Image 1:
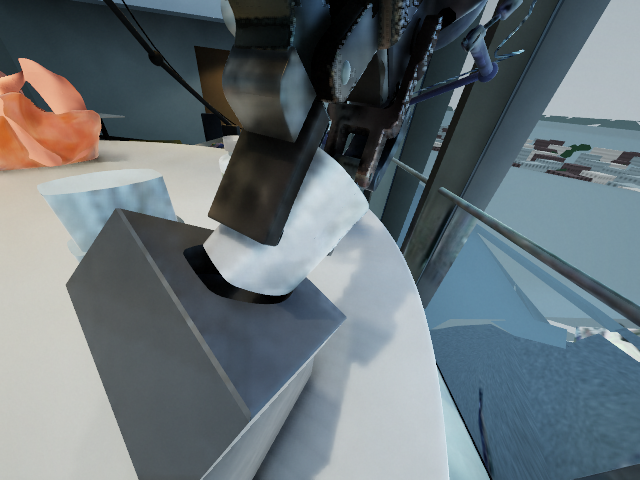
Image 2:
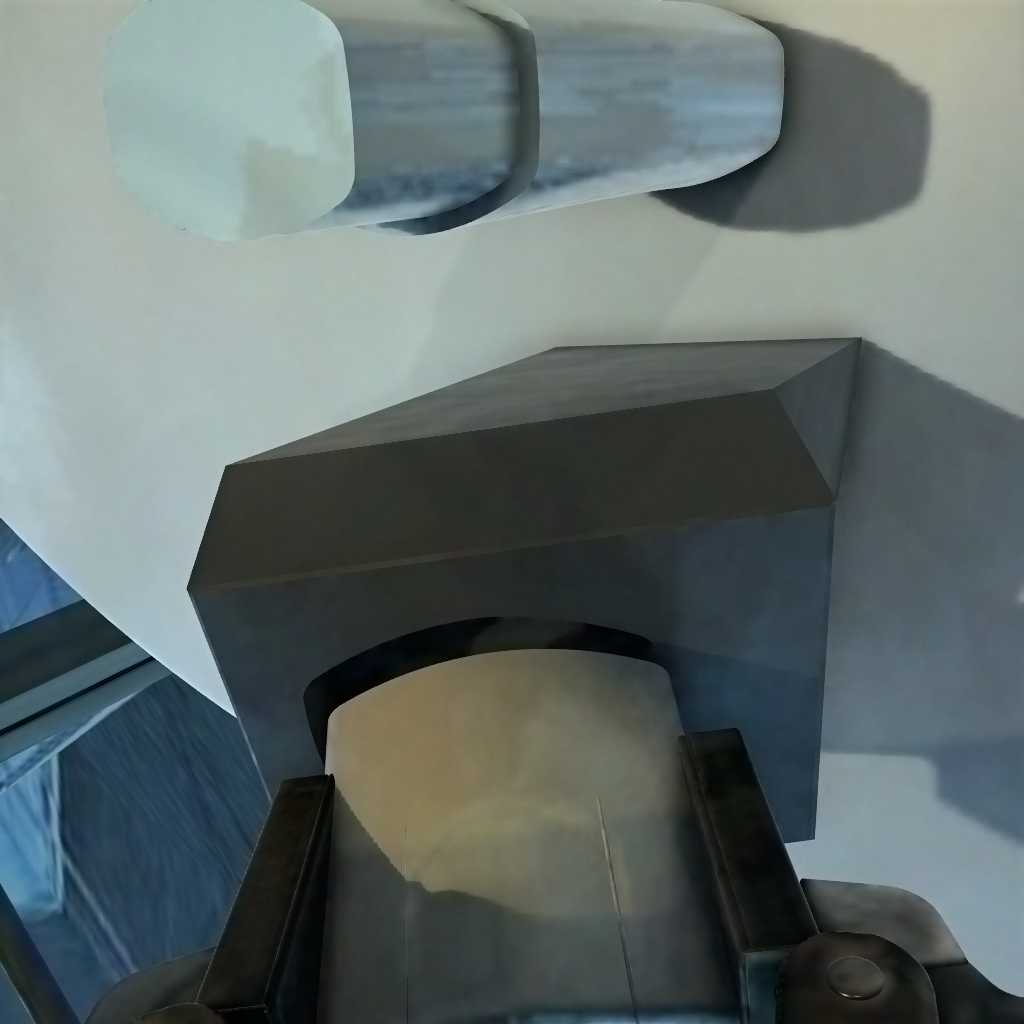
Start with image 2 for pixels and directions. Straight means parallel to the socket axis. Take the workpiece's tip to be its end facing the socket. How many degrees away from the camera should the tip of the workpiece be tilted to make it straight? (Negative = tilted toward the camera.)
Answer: 4.6°
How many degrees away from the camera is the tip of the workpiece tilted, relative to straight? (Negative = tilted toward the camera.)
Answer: -4.6°
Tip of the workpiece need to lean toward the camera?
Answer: No
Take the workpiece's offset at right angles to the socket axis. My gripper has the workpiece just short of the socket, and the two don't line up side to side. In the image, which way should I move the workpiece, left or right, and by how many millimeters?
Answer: Left, 2.1 mm
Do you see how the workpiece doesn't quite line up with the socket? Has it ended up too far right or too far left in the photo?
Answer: It's ended up too far right.
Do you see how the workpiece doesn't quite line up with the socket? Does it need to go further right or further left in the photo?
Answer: It needs to go further left.
